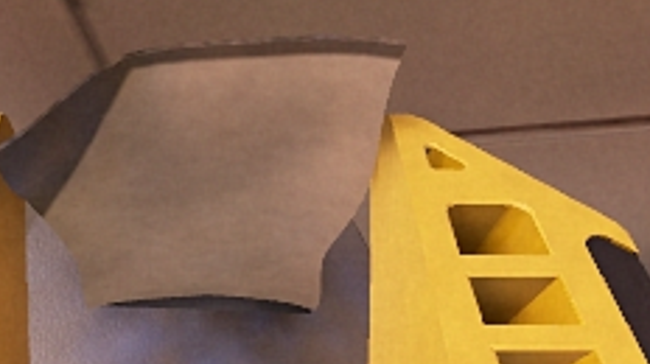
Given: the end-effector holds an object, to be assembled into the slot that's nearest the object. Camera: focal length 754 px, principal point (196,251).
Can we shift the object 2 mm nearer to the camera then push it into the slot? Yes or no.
No. That move goes the wrong way. Tilt the object's tail end 5 degrees to the right, pivoting on its leading end. Shift the object 2 mm further from the camera. Then push it straight in.
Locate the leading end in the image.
(201,301)
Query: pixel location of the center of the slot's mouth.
(200,298)
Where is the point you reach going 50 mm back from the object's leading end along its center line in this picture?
(203,224)
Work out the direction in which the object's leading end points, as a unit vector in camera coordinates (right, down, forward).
[0.00, 0.35, 0.94]
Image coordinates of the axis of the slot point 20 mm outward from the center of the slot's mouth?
(209,272)
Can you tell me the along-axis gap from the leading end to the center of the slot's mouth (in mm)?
5 mm
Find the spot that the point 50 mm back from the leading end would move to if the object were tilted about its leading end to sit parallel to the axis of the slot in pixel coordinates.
(227,222)
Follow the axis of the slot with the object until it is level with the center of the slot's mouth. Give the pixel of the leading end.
(199,306)
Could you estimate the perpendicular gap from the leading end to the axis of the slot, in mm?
2 mm
